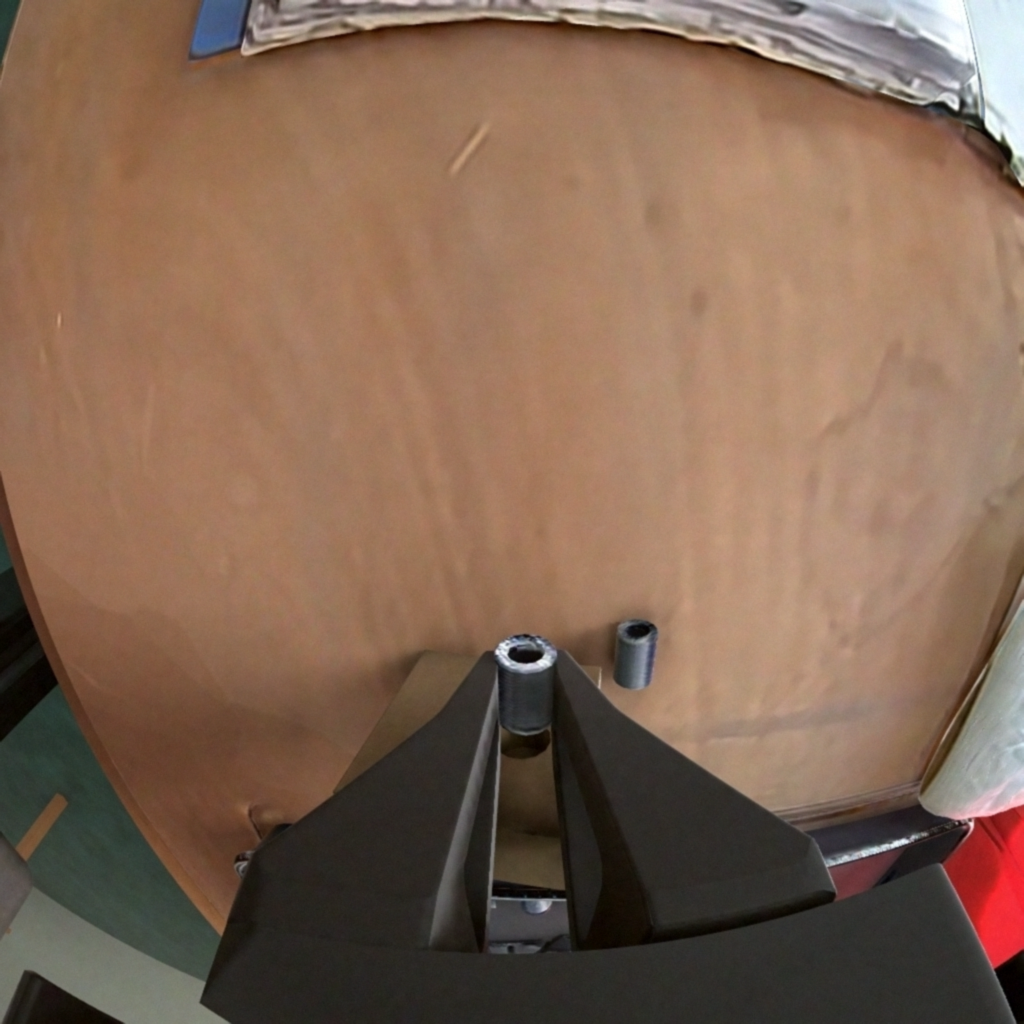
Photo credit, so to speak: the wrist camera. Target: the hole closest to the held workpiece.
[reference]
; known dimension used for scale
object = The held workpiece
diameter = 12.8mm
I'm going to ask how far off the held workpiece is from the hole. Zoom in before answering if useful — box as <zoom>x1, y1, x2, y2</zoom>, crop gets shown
<zoom>390, 590, 630, 830</zoom>
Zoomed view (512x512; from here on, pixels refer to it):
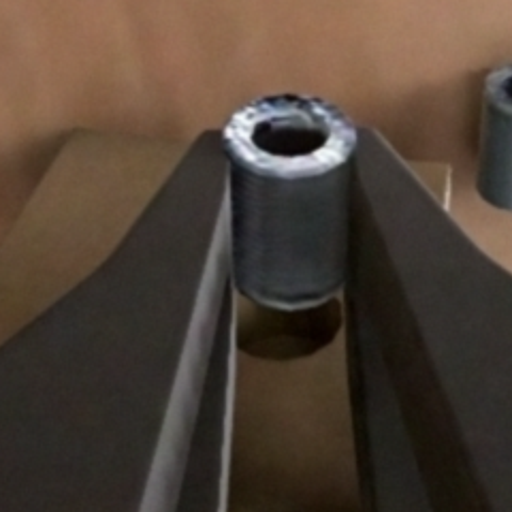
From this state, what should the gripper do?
Swing the held workpiece's back end 3° away from the camera, pivoting on its leading end. Move the held workpiece 1.2 mm left and 9.0 mm away from the camera. Then guide it straight in.
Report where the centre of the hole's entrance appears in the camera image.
[281, 316]
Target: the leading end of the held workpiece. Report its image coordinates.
[289, 268]
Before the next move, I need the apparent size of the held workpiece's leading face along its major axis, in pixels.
123 px
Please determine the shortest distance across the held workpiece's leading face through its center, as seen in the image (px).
85 px
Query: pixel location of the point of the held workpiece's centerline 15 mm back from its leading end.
[289, 159]
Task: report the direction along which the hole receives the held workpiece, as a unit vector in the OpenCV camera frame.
[0.05, 0.94, 0.35]
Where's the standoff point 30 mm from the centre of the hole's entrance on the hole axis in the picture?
[270, 112]
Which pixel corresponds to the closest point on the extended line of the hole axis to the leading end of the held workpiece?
[275, 214]
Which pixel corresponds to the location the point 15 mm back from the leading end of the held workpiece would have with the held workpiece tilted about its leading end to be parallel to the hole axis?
[283, 155]
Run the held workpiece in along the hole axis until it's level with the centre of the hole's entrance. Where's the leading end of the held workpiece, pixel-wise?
[294, 370]
